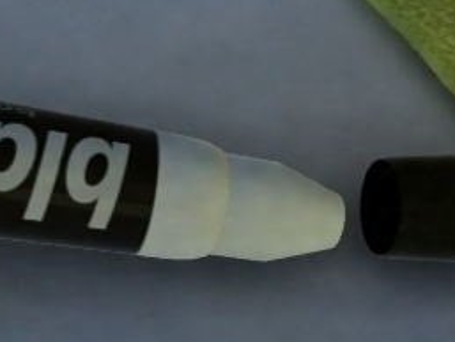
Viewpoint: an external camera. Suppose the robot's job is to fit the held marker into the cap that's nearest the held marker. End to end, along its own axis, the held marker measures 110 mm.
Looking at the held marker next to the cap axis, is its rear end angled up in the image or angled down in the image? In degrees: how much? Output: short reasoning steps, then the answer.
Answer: Leading end at (333, 221)
30 mm back along its center line: (132, 190)
If it were straight, that would be at (129, 219)
The difference has a component of 29.5 px up in the image
At about 7.36 px/mm, that's 29.5 / 7.36 = 4.0 mm
Its rear end leans asin(4.0 / 30) = 8° that way, so its leading end points down in the image
=> 8° up

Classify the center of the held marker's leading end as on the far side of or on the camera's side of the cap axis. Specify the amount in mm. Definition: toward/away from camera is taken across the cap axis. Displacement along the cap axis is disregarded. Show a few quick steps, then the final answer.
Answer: Leading end at (333, 221), cap at (381, 207)
Gap along the axis ≈ 8.6 mm
Pushed straight in, it lands at (386, 221)
Its miss has a component of 5.4 px towards the camera
Scale that way ≈ 2.84 px/mm
Offset = 5.4 / 2.84 = 1.9 mm
=> 1.9 mm to the camera's side
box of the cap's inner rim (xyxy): [361, 159, 402, 254]
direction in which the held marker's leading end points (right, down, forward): [0.92, 0.14, 0.37]
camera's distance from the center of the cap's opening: 14.6 cm
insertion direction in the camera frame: [0.93, 0.01, 0.37]
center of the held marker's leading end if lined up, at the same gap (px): (328, 206)
